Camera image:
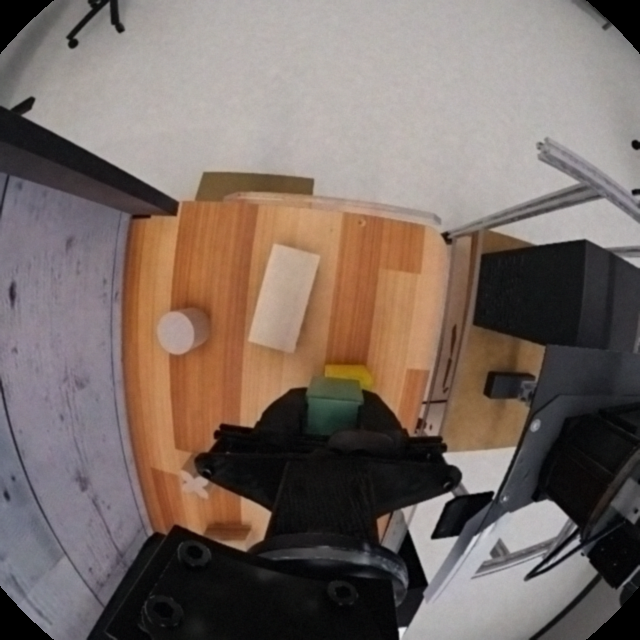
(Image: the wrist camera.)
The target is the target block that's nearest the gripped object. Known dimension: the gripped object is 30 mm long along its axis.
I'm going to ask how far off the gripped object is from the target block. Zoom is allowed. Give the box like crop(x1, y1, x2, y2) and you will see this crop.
crop(260, 320, 390, 450)
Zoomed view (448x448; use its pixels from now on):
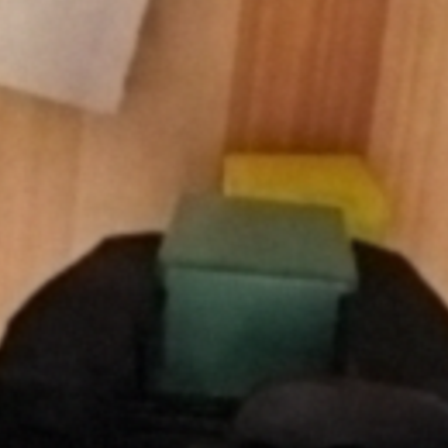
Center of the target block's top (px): (306, 274)
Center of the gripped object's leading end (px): (252, 273)
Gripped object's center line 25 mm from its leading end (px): (248, 341)
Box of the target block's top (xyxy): [224, 199, 390, 343]
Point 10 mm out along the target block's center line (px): (312, 296)
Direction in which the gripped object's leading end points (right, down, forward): [0.07, -0.14, 0.99]
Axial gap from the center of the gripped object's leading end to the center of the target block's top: 10.2 mm
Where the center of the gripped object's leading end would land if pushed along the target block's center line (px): (249, 251)
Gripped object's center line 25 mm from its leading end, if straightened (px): (262, 338)
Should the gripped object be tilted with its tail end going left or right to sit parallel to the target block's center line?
Right
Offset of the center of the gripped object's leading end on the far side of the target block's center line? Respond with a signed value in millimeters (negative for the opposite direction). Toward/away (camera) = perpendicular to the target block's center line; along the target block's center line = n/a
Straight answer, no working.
-6.8
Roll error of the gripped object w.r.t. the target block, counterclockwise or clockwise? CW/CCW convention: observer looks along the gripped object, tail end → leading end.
Clockwise
